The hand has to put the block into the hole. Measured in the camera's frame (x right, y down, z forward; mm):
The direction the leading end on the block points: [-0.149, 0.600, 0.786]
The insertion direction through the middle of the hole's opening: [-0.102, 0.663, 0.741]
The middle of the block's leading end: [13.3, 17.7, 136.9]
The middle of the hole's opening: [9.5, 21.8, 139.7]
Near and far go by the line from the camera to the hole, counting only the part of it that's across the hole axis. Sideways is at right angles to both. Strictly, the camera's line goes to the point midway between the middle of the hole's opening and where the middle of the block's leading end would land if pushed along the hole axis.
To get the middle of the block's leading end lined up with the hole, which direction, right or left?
Left

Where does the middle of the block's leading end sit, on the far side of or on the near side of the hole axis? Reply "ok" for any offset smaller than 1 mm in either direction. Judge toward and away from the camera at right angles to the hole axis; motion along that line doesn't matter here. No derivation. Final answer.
Far side

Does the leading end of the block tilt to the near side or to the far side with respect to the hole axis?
Far side

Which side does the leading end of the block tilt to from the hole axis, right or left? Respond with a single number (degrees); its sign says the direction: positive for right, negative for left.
-3.9
